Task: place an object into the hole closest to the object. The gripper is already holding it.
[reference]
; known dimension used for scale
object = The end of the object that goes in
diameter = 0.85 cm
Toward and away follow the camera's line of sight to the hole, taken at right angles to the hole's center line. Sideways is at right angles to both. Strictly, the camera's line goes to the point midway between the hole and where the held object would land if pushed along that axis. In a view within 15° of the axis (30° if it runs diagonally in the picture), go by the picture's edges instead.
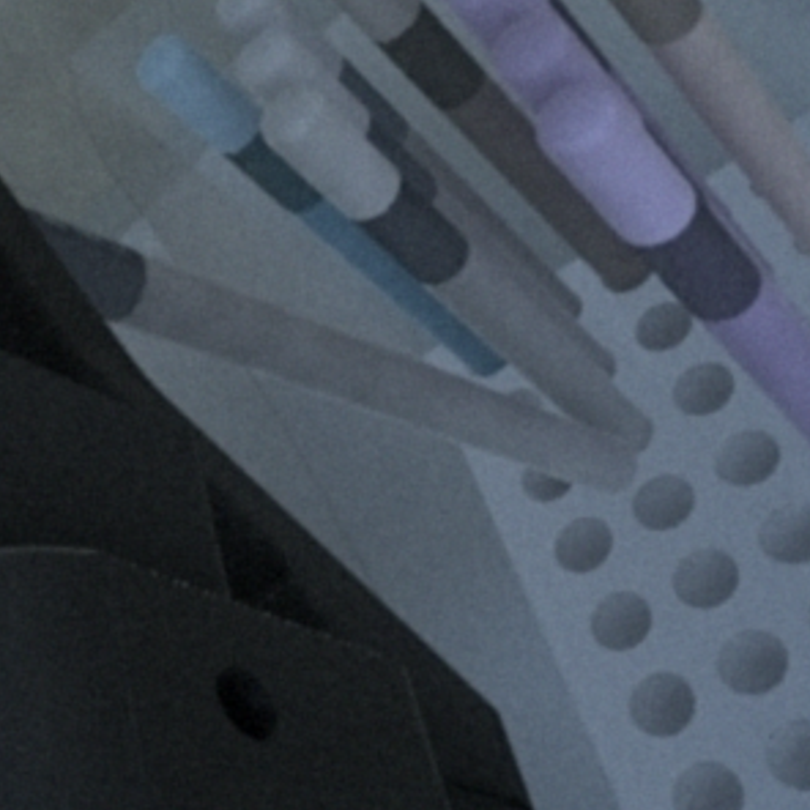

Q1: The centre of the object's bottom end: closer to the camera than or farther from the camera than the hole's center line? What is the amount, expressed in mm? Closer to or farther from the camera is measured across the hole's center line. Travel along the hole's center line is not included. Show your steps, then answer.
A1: Bottom at [615, 467], hole at [661, 501]
Gap along the axis ≈ 10.8 mm
Pushed straight in, it lands at [647, 496]
Its miss has a component of 13.3 px farther from the camera
Scale that way ≈ 6.07 px/mm
Offset = 13.3 / 6.07 = 2.2 mm
Final answer: 2.2 mm farther

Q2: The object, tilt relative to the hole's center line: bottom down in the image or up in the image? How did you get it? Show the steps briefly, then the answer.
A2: Bottom at [615, 467]
50 mm back along its center line: [398, 387]
If it were straight, that would be at [442, 312]
The difference has a component of 84.7 px down in the image
At about 7.74 px/mm, that's 84.7 / 7.74 = 10.9 mm
Its rear end leans asin(10.9 / 50) = 13° that way, so its bottom points up in the image
Final answer: up
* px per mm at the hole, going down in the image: 6.7
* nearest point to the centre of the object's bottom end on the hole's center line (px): [629, 472]
